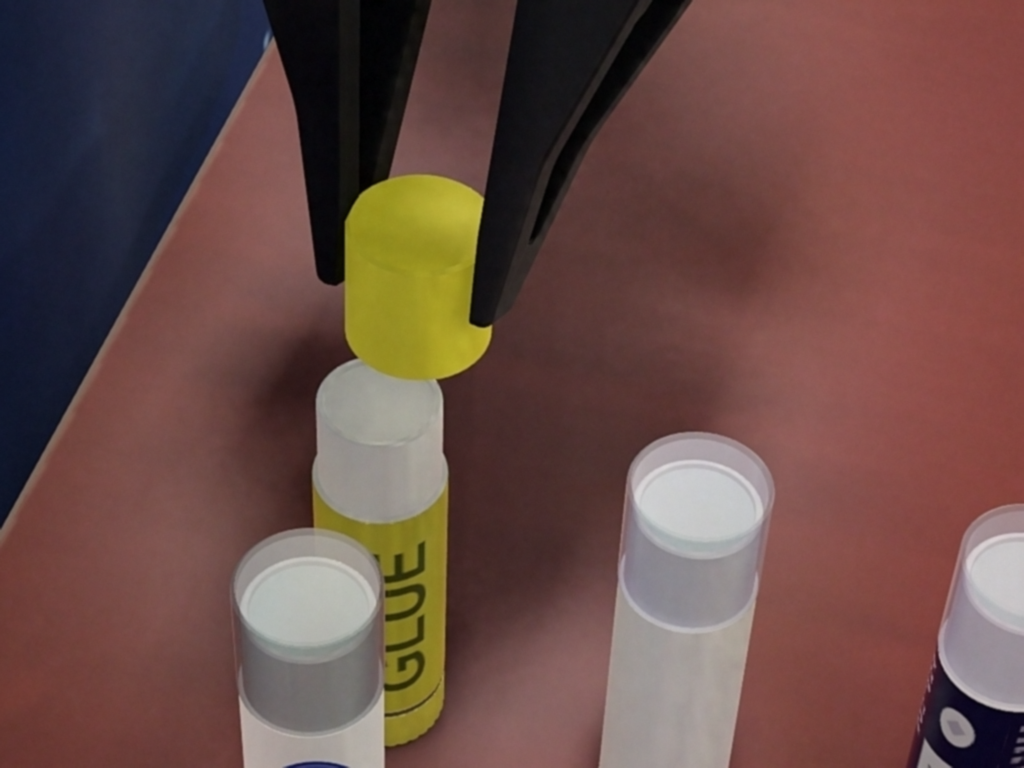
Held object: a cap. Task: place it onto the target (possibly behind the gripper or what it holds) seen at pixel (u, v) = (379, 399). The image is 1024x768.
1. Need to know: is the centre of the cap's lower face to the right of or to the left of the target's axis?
Right
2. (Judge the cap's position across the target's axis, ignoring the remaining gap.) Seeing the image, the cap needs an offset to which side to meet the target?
The left
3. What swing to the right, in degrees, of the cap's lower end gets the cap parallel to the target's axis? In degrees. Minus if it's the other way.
1
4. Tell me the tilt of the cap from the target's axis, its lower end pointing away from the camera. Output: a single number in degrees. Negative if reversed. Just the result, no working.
-1
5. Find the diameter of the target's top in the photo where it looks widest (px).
127 px
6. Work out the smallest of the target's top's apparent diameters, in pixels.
92 px
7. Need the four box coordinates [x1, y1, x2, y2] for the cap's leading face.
[345, 279, 490, 381]
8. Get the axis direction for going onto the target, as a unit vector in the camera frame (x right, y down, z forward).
[-0.03, 0.69, 0.72]
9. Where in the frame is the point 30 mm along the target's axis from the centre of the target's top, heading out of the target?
(378, 277)
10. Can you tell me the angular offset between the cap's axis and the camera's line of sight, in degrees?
46°
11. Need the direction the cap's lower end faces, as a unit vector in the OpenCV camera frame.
[-0.05, 0.70, 0.71]
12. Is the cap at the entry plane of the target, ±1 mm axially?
No
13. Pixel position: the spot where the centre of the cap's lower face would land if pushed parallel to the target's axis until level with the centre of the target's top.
(417, 399)
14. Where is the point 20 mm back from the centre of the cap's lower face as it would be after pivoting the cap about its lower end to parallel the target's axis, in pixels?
(419, 244)
